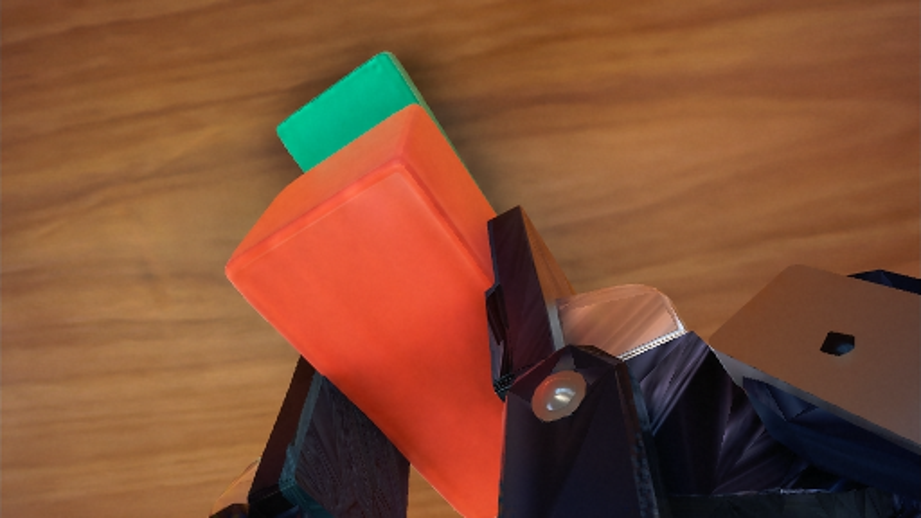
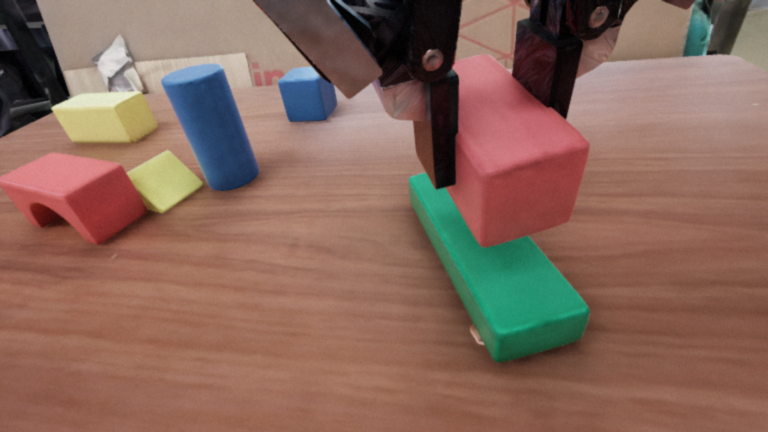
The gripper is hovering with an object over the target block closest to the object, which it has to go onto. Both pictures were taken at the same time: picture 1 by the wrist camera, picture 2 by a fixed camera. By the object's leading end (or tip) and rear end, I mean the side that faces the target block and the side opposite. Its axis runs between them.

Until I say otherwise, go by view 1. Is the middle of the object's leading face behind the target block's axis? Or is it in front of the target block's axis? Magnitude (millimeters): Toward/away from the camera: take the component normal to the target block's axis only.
In front, 6 mm
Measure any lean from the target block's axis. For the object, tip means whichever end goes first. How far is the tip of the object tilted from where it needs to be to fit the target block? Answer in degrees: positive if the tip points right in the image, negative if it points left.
-3°
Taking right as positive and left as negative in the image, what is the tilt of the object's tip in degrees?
-3°
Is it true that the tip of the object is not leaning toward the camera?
No
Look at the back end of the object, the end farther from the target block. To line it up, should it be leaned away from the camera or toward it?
Toward it
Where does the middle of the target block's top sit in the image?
[448, 269]
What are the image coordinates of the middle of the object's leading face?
[447, 275]
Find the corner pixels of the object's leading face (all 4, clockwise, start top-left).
[281, 187], [418, 95], [588, 349], [468, 406]
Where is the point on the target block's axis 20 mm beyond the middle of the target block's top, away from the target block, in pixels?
[443, 308]
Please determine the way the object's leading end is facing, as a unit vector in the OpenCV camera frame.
[0.00, -0.48, 0.88]
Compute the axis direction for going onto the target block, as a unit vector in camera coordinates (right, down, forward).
[0.03, -0.34, 0.94]
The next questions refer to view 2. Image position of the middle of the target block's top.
[478, 226]
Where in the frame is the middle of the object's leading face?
[483, 177]
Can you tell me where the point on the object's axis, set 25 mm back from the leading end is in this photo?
[486, 114]
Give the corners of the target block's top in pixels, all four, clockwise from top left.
[406, 175], [466, 161], [595, 309], [498, 336]
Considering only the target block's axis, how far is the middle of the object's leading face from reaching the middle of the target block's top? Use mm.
18 mm
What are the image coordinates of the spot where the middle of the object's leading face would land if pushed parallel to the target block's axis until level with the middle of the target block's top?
[482, 217]
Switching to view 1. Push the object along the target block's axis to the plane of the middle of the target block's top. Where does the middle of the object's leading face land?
[451, 245]
